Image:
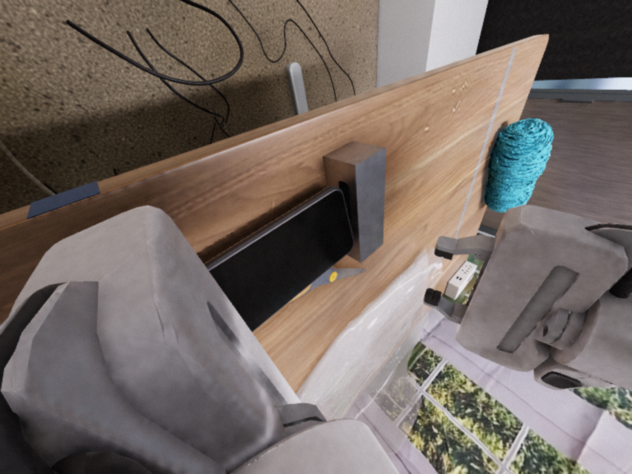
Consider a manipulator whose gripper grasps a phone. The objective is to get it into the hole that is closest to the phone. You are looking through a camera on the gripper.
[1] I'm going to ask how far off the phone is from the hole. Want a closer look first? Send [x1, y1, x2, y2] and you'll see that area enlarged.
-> [180, 120, 390, 330]
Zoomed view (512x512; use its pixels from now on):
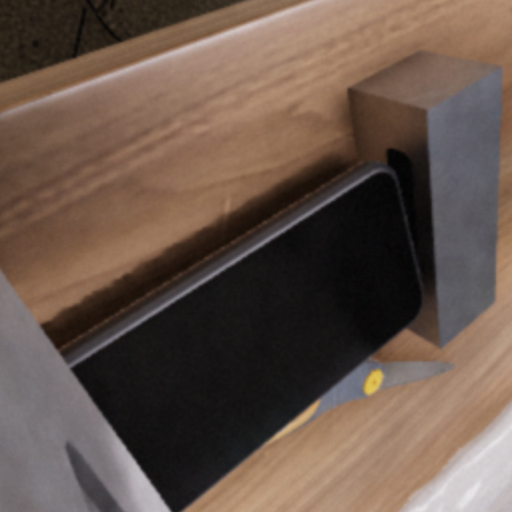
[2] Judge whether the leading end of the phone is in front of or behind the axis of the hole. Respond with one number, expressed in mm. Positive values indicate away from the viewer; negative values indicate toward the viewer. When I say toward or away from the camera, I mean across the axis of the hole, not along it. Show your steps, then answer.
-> Leading end at (406, 235), hole at (405, 235)
Gap along the axis ≈ 1.9 mm
Pushed straight in, it lands at (409, 233)
Its miss has a component of 4.6 px toward the viewer
Scale that way ≈ 1.39 px/mm
Offset = 4.6 / 1.39 = 3.3 mm
Final answer: -3.3
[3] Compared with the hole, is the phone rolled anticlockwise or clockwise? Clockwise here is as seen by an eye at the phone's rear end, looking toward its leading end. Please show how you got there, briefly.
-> Across its leading end, its midline runs from (389, 165) to (420, 296)
Matched to the hole, that would run from (399, 168) to (412, 292)
So it's rolled about 9° anticlockwise
Final answer: Anticlockwise
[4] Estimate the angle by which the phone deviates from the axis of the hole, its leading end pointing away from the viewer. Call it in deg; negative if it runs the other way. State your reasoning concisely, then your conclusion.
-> Leading end at (406, 235)
50 mm back along its center line: (315, 302)
If it were straight, that would be at (315, 301)
The difference has a component of 0.9 px away from the viewer
At about 1.08 px/mm, that's 0.9 / 1.08 = 0.8 mm
Its rear end leans asin(0.8 / 50) = 1° that way, so its leading end points toward the viewer
Final answer: -1
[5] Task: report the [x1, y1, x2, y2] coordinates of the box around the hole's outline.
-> [386, 148, 422, 307]
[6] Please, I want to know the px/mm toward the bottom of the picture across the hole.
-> 2.4
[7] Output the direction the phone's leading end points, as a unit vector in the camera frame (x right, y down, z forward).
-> [0.74, -0.53, 0.42]
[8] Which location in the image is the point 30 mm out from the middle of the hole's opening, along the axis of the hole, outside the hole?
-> (354, 273)
